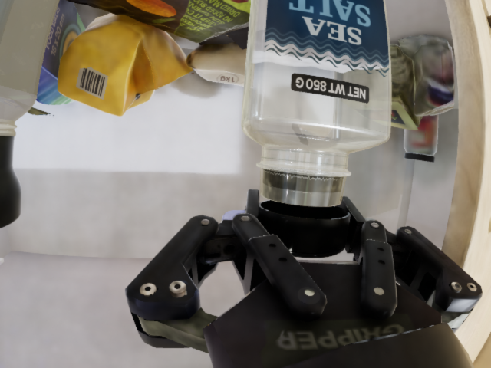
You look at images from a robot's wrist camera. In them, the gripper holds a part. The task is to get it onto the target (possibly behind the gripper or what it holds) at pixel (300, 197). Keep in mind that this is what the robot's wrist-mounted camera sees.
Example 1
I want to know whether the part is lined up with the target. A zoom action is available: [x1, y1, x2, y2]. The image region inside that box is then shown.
[220, 110, 400, 290]
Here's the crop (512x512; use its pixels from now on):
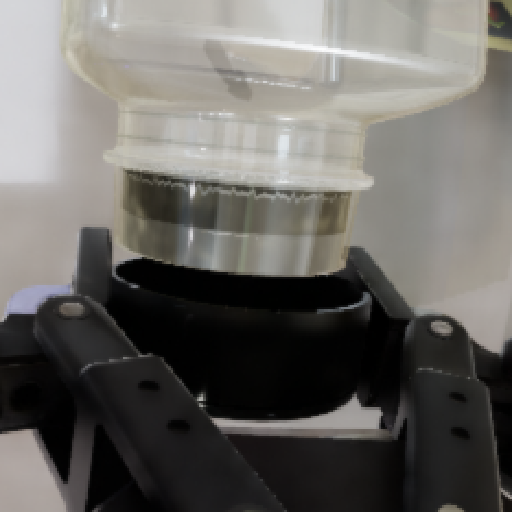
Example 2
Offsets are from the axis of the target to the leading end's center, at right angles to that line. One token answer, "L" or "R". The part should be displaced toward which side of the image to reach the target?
L
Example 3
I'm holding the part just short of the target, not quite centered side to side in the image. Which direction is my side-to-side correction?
Leftward.
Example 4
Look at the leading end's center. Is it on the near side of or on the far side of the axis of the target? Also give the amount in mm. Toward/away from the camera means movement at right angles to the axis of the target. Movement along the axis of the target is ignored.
Hard to tell from this view: somewhere between 7 mm to the near side and 5 mm to the far side. A closer look or another angle would help.
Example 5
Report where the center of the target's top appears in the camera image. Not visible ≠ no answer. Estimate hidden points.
(229, 250)
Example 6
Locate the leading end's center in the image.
(240, 279)
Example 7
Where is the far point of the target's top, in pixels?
(232, 233)
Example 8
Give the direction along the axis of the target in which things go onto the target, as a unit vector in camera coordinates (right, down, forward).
[0.07, -0.99, -0.13]
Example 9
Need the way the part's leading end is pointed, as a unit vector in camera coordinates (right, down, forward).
[0.07, -0.99, -0.12]
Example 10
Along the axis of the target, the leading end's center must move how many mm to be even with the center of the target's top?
5 mm
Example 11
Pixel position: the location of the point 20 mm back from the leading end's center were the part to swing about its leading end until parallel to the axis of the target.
(228, 371)
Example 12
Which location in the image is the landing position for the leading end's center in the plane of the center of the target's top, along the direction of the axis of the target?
(243, 254)
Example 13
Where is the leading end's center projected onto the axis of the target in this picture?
(227, 274)
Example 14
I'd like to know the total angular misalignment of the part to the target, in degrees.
1°
